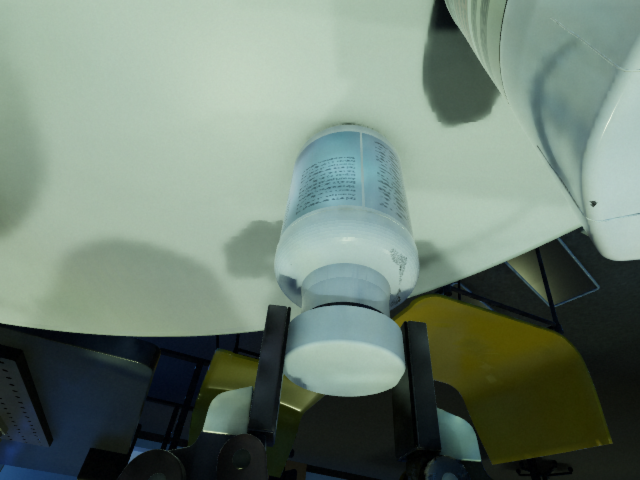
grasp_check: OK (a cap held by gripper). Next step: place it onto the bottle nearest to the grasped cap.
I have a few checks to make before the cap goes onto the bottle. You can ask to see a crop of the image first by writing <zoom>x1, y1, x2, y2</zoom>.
<zoom>260, 250, 440, 430</zoom>
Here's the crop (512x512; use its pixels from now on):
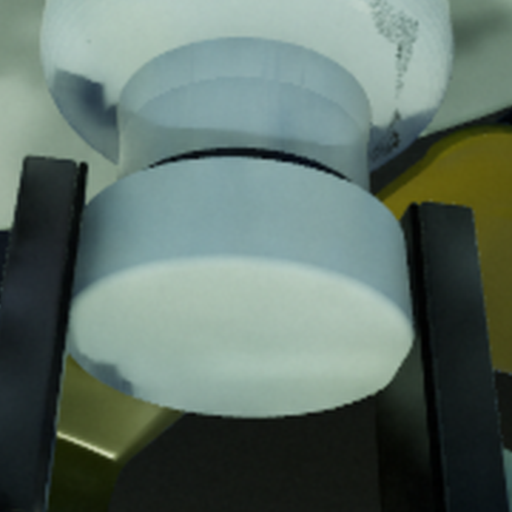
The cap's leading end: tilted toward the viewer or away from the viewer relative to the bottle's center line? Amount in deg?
0°
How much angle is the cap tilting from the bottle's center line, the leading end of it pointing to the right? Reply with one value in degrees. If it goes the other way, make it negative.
0
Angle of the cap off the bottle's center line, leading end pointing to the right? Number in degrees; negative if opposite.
0
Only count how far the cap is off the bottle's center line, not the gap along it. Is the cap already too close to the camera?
No
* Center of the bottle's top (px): (241, 221)
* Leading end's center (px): (237, 251)
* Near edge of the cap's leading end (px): (238, 157)
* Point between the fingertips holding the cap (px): (239, 210)
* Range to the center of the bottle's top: 12.7 cm
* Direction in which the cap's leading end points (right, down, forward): [0.06, -0.71, 0.70]
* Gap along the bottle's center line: 2.7 mm
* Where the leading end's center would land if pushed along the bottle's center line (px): (237, 231)
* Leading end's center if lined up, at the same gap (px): (241, 242)
